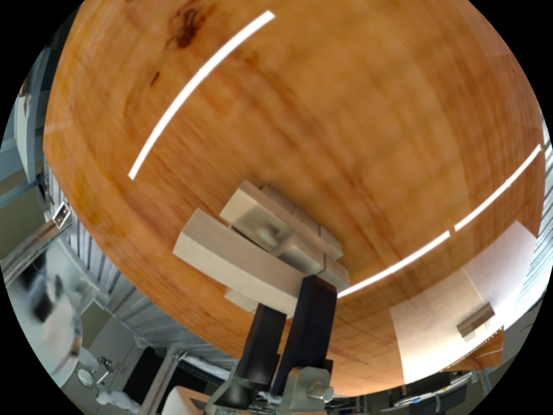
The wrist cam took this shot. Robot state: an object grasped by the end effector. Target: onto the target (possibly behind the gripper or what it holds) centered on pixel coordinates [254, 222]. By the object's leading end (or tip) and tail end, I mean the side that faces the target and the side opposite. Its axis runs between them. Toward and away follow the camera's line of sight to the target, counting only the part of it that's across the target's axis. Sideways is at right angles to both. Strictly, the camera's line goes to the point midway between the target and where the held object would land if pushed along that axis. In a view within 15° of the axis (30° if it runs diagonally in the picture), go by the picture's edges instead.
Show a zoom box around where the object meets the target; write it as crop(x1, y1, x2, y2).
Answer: crop(160, 130, 350, 320)
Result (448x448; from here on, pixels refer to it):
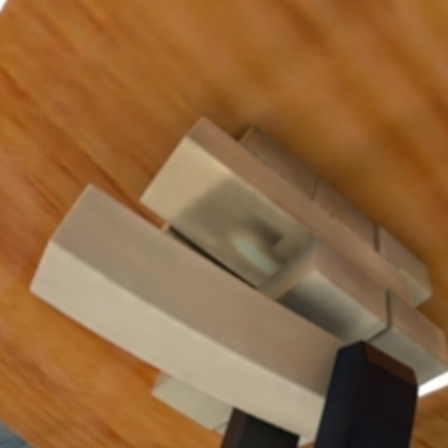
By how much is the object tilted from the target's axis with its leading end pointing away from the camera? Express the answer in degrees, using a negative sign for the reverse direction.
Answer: -15.0
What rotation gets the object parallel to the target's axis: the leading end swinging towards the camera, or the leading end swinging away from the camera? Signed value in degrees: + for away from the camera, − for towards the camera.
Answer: +15.0
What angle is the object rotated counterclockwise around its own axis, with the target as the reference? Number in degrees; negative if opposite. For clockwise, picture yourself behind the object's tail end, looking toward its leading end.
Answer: -0.7
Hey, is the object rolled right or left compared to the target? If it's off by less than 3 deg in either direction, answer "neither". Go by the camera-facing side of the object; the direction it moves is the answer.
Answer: neither
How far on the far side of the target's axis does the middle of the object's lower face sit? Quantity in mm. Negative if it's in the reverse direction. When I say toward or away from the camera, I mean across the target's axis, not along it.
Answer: +4
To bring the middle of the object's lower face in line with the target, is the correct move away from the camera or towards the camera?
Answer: towards
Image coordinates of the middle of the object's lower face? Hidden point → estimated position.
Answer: [229, 310]
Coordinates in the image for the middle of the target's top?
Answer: [223, 218]
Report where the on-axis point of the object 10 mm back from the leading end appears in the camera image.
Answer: [214, 351]
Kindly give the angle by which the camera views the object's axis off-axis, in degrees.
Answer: 60.4 deg
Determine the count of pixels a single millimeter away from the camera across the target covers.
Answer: 3.3
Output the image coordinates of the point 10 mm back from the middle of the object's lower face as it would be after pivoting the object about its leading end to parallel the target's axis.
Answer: [217, 344]
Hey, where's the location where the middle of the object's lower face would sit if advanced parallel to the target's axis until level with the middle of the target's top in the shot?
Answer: [252, 244]
